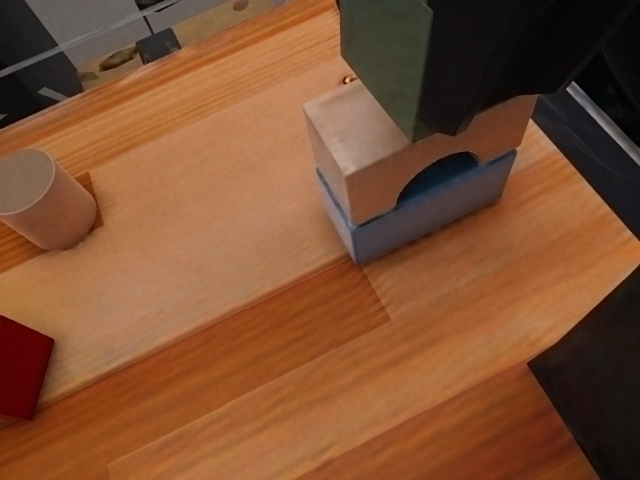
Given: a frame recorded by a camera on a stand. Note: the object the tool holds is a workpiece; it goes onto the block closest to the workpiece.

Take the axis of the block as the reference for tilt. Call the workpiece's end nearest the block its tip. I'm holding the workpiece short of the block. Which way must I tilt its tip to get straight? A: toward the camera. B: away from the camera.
B
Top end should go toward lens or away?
toward
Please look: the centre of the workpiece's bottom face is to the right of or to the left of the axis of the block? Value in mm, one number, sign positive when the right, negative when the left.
15.0
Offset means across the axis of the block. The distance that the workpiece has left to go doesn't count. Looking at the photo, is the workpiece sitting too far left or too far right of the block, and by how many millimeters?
Too far right, 15.0 mm
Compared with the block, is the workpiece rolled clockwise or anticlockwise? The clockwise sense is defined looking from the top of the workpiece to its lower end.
Anticlockwise
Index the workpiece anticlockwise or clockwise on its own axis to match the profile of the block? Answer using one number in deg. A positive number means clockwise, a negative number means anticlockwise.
2.4
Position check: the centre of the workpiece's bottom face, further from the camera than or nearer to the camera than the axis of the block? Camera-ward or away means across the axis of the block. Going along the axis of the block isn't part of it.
Nearer
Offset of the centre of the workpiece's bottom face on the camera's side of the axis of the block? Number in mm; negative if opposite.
16.4
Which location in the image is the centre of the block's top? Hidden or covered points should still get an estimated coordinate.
(372, 114)
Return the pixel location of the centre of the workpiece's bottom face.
(436, 71)
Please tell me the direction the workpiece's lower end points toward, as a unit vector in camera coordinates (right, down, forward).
[0.05, 0.49, 0.87]
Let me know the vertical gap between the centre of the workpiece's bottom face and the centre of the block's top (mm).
31.9 mm
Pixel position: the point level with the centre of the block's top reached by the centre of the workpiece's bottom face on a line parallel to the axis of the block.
(428, 161)
